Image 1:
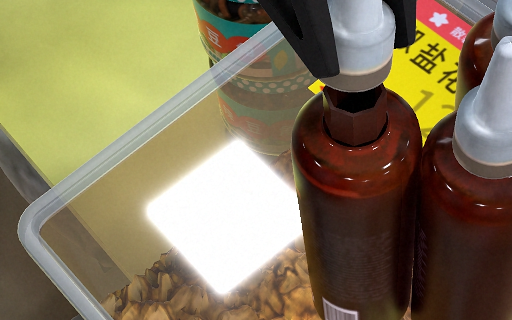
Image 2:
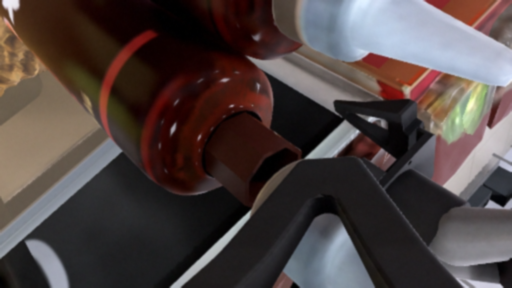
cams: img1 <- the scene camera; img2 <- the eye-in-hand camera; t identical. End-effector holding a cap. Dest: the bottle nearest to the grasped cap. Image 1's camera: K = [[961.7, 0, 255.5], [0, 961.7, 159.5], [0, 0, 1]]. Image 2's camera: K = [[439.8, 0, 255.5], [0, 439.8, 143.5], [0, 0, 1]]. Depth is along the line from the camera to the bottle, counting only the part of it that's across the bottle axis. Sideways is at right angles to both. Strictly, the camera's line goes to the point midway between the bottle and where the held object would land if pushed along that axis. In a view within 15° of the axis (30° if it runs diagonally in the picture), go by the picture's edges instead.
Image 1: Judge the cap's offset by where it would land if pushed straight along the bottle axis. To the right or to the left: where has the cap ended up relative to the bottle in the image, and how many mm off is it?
To the left, 0.9 mm

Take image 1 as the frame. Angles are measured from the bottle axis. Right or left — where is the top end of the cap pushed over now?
It is pushed over to the right.

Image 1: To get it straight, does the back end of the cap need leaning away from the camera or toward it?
Toward the camera

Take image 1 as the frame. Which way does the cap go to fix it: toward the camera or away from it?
Toward the camera, 3.4 mm.

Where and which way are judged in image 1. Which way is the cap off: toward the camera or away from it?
Away from the camera, 3.4 mm.

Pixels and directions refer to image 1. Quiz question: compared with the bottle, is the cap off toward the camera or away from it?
Away from it
